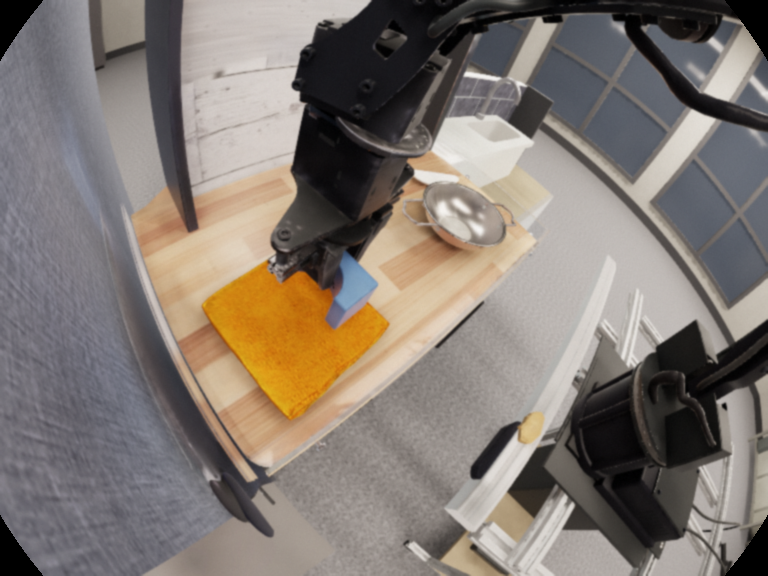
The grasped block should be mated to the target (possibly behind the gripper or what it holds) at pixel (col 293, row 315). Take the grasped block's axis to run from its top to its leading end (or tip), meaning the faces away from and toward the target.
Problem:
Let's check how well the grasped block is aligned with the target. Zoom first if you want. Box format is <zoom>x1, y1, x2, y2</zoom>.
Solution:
<zoom>80, 30, 480, 430</zoom>
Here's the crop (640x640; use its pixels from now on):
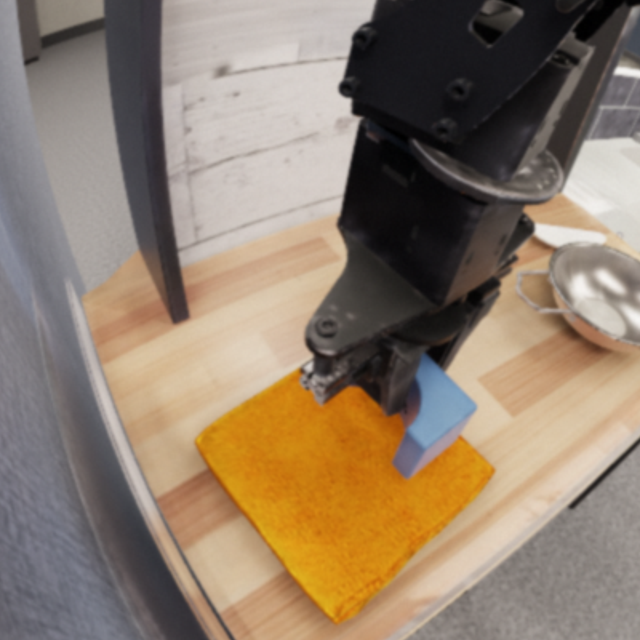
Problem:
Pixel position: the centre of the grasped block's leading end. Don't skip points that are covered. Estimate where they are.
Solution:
[384, 410]
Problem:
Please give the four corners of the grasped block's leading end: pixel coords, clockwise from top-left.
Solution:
[314, 378], [368, 346], [457, 441], [405, 482]
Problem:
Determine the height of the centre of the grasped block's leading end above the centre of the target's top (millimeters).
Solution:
22.6
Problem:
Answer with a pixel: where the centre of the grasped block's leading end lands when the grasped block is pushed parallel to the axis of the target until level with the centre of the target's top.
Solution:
[380, 437]
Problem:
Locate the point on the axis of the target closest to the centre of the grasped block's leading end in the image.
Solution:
[342, 430]
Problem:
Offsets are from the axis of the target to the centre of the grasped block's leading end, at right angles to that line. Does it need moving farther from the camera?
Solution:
No.
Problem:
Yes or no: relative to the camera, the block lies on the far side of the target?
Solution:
Yes
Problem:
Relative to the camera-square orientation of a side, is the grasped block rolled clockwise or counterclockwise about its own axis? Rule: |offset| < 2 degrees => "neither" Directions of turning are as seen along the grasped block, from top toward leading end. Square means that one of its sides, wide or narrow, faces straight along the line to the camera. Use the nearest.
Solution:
clockwise
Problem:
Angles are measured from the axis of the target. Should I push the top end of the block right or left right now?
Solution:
Left
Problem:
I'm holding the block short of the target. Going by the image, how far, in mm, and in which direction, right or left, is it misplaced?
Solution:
16.6 mm, right
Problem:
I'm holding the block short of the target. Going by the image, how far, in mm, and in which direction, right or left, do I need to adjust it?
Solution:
16.6 mm, left
